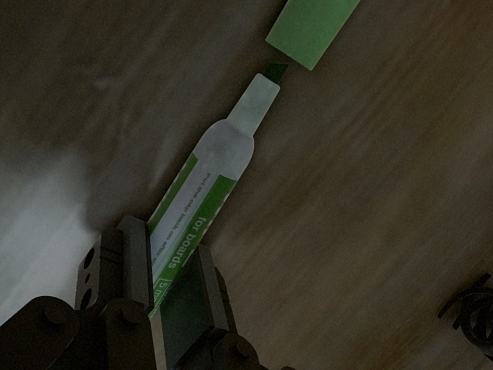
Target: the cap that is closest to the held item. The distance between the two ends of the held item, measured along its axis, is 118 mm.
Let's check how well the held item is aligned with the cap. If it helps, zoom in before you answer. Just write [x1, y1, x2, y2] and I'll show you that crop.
[200, 10, 340, 150]
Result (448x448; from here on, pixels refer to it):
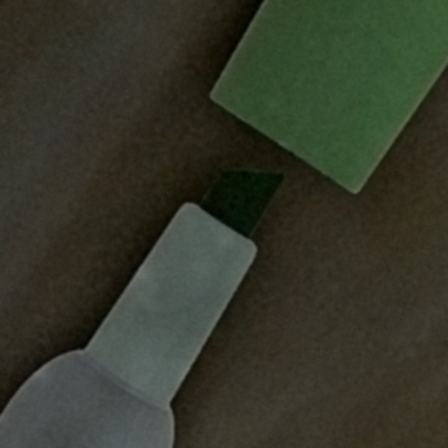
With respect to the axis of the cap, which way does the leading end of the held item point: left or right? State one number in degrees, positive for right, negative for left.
0
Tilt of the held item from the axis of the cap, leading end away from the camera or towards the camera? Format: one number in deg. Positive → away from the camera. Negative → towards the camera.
1
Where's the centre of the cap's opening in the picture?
(282, 146)
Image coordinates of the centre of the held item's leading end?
(271, 165)
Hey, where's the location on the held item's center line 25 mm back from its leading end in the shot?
(123, 399)
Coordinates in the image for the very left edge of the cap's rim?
(218, 103)
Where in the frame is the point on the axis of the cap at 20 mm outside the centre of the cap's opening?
(161, 337)
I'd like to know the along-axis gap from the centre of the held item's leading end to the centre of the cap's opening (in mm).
2 mm
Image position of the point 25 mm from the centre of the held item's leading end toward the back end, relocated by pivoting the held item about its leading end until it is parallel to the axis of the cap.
(123, 398)
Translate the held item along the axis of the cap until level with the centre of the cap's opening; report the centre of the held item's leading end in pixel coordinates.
(283, 146)
